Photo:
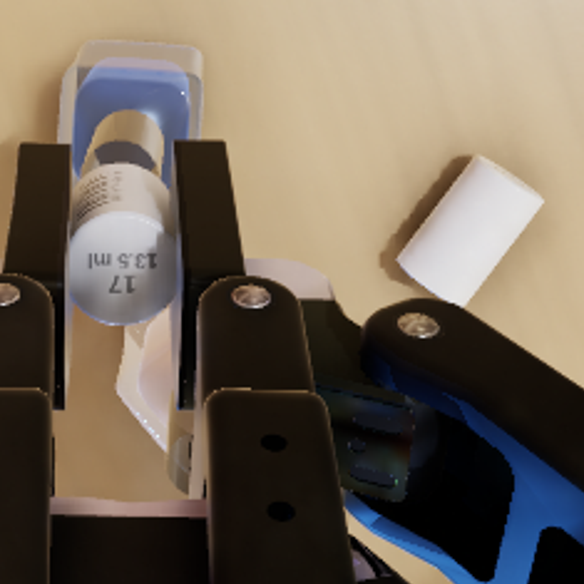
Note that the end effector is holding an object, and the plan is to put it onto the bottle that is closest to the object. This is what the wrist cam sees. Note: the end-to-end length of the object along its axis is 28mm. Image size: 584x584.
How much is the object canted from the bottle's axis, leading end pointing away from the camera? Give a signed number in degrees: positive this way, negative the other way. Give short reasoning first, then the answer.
Leading end at [120, 215]
20 mm back along its center line: [121, 254]
If it were straight, that would be at [111, 254]
The difference has a component of 3.1 px nearer to the camera
At about 6.68 px/mm, that's 3.1 / 6.68 = 0.5 mm
Its rear end leans asin(0.5 / 20) = 1° that way, so its leading end points further from the camera
Final answer: +1
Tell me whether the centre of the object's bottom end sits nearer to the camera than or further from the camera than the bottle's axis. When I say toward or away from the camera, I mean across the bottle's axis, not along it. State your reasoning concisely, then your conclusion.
Leading end at [120, 215], bottle at [119, 178]
Gap along the axis ≈ 11.4 mm
Pushed straight on, it lands at [124, 196]
Its miss has a component of 16.9 px further from the camera
Scale that way ≈ 5.83 px/mm
Offset = 16.9 / 5.83 = 2.9 mm
Final answer: Further
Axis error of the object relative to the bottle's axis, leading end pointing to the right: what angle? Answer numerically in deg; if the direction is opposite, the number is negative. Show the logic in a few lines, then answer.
Leading end at [120, 215]
20 mm back along its center line: [121, 254]
If it were straight, that would be at [111, 254]
The difference has a component of 9.8 px to the right
At about 7.04 px/mm, that's 9.8 / 7.04 = 1.4 mm
Its rear end leans asin(1.4 / 20) = 4° that way, so its leading end points to the left
Final answer: -4
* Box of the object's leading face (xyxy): [65, 162, 174, 267]
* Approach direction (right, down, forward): [0.09, -0.30, 0.95]
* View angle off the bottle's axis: 15°
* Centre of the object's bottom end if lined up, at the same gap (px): [115, 196]
